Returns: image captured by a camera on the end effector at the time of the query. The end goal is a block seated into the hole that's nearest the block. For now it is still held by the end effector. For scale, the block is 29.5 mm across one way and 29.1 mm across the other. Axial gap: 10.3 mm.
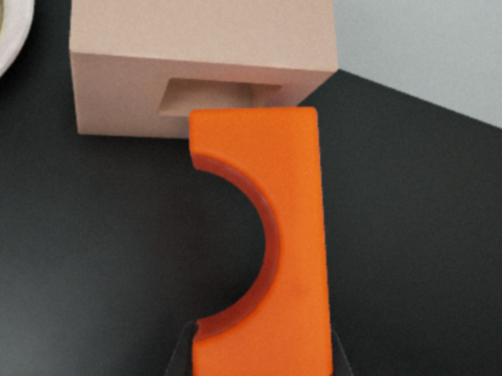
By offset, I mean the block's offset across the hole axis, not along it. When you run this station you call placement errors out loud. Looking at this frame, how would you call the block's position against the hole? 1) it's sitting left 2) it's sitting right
2
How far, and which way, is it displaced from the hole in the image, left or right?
8.8 mm right
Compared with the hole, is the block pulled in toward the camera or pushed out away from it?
Pulled in
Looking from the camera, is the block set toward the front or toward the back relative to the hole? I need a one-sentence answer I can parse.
It is set toward the front.
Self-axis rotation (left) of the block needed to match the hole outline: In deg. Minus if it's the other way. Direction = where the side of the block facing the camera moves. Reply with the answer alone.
-12
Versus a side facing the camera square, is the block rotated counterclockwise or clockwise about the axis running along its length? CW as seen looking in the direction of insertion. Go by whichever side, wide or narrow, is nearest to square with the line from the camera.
clockwise
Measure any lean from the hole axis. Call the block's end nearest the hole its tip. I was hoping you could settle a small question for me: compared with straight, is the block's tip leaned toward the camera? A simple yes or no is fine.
Yes
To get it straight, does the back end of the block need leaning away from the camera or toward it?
Toward the camera
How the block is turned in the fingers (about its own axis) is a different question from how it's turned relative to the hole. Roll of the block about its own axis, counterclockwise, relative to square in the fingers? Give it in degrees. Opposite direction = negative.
-5
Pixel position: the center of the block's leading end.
[248, 121]
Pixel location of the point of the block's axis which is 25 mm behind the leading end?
[251, 220]
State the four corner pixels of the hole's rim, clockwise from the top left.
[170, 77], [284, 85], [250, 119], [155, 115]
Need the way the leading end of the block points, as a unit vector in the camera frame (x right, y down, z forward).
[-0.02, -0.98, 0.18]
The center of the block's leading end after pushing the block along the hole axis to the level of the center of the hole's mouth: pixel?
[246, 82]
